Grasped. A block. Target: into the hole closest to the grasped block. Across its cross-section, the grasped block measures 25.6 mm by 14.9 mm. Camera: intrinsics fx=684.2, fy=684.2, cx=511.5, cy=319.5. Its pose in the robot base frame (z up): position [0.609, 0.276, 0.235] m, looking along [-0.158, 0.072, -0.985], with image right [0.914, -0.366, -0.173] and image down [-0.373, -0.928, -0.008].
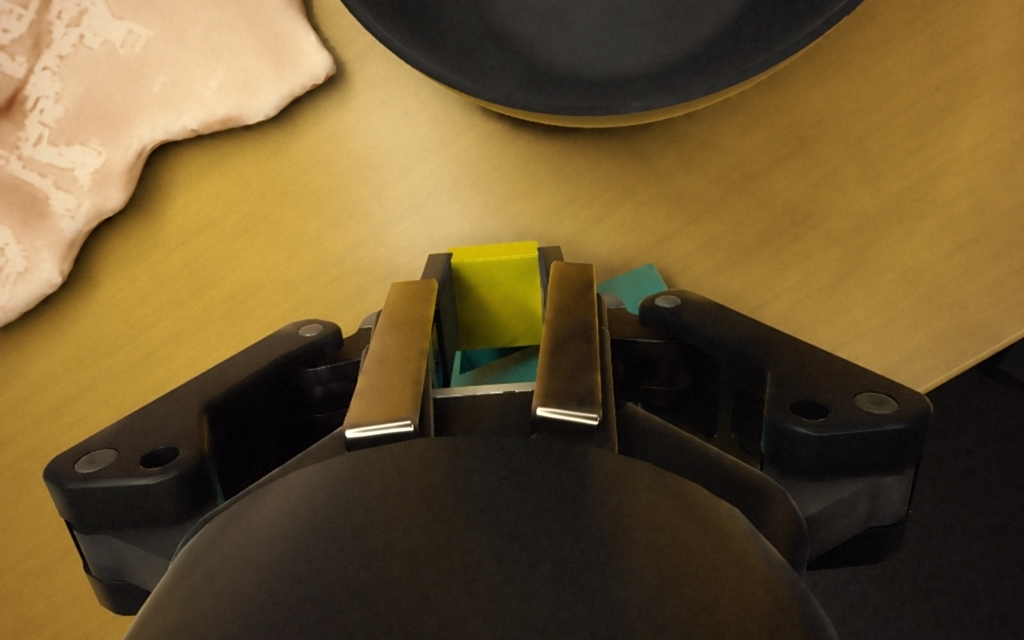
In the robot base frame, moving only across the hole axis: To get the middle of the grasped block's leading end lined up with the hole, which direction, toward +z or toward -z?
-z
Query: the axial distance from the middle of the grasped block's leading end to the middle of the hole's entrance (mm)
7.4
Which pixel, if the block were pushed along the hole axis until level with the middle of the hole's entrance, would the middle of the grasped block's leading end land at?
x=510, y=358
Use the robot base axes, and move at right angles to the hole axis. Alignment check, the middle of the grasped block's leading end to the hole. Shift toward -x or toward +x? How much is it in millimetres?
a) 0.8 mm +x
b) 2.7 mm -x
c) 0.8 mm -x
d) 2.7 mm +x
b
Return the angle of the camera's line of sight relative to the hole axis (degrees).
63.7
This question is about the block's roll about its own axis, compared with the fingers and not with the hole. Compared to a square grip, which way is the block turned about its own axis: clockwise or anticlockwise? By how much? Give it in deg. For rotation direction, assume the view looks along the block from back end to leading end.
0.7 degrees anticlockwise
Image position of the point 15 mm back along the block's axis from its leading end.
x=495, y=288
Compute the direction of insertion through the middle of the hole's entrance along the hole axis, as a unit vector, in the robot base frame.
[0.00, -0.87, -0.49]
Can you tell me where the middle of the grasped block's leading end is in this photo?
x=500, y=338
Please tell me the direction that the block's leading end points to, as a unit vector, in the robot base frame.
[-0.33, -0.87, -0.37]
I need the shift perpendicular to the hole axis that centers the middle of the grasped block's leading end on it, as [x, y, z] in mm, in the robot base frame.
[-2.7, 5.5, -9.8]
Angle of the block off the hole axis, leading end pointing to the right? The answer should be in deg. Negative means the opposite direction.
-20.2
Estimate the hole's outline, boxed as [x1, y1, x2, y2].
[459, 313, 546, 375]
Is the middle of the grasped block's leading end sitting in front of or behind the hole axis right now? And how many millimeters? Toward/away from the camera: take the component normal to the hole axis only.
11.6 mm in front
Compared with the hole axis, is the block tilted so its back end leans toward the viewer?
No
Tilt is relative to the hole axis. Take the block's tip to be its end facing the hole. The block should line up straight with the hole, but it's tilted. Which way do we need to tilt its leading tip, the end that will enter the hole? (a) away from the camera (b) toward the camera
a
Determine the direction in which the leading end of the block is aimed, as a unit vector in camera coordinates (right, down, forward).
[0.08, 0.93, 0.35]
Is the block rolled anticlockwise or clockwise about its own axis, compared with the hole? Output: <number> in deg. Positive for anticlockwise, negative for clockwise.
0.9
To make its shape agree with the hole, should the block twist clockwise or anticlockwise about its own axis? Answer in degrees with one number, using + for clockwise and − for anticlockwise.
0.9
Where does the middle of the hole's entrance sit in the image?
x=501, y=343
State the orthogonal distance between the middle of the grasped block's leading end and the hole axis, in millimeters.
11.6
